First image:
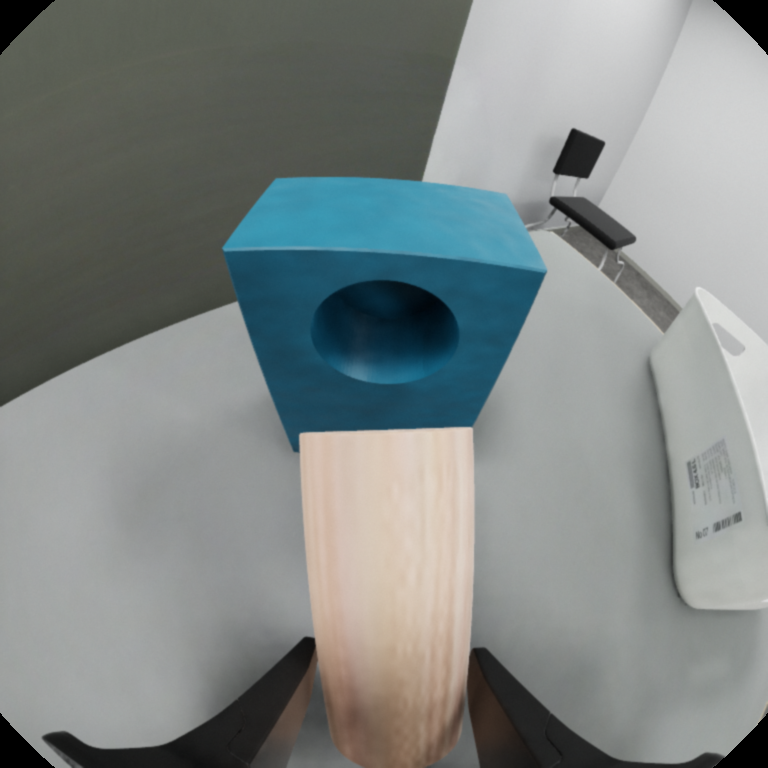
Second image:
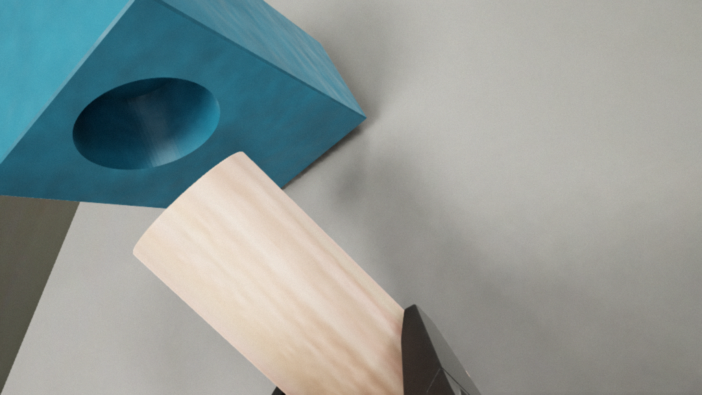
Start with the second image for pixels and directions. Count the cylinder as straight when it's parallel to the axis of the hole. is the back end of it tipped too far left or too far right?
right
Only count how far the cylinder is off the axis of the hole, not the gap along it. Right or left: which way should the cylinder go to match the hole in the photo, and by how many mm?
Left, 2.3 mm
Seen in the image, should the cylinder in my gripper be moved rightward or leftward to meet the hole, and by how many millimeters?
Leftward, 2.3 mm
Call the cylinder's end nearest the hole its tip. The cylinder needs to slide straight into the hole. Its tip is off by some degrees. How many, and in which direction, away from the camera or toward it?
19 degrees, toward the camera.
